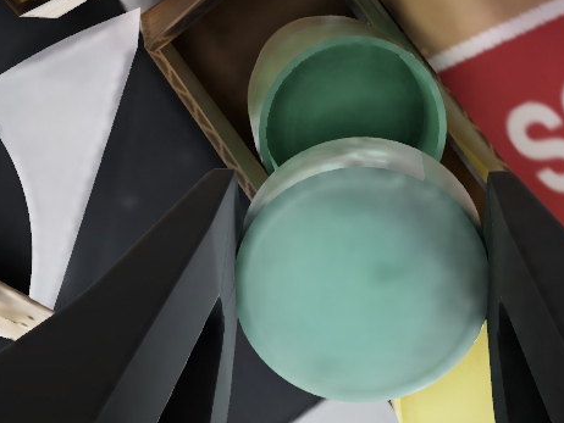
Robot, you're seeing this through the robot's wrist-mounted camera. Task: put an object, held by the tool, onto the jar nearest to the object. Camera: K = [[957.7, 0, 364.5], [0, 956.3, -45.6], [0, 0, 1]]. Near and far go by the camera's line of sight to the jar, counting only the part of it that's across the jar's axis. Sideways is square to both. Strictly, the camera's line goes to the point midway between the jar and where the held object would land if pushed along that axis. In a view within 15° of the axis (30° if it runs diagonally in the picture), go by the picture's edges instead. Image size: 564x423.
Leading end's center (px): [362, 251]
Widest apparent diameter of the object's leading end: 244 px
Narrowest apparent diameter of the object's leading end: 224 px
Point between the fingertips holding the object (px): [362, 209]
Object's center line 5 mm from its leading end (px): [362, 271]
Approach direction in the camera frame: [-0.16, -0.02, 0.99]
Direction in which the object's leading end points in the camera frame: [0.00, -0.19, 0.98]
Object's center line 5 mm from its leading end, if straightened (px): [368, 264]

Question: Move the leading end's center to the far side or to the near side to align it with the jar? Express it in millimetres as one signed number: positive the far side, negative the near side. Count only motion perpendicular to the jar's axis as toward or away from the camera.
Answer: -11.9

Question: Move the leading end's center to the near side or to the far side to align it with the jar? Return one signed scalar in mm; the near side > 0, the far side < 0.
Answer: +11.9

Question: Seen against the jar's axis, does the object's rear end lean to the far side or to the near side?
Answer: Far side

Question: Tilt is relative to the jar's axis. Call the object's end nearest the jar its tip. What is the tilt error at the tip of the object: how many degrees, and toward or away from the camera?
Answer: 4° toward the camera

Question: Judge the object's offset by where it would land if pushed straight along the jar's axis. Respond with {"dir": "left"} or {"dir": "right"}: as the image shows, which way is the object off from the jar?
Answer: {"dir": "left"}

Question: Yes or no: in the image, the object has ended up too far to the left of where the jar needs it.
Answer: Yes

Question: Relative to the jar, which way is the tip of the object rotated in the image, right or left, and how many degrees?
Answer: Right, 13 degrees
